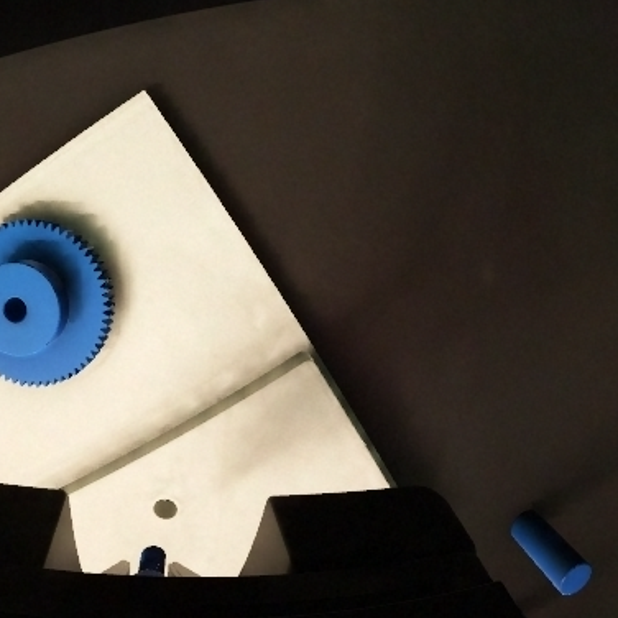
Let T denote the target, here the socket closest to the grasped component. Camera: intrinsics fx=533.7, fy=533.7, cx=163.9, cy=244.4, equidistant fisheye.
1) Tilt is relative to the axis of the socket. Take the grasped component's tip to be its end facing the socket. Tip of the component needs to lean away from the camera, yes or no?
No

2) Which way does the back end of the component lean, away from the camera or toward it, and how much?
Toward the camera, 8 degrees.

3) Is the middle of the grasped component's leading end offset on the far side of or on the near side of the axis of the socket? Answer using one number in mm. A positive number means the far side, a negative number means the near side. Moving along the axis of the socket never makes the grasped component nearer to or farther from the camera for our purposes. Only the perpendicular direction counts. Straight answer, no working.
1.7
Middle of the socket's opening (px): (165, 509)
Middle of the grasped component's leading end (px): (153, 555)
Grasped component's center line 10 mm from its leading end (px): (151, 569)
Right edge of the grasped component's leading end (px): (165, 557)
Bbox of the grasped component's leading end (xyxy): [141, 544, 166, 565]
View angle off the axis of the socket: 31°
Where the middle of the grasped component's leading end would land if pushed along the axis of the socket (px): (163, 512)
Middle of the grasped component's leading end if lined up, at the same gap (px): (155, 551)
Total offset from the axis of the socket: 1.7 mm
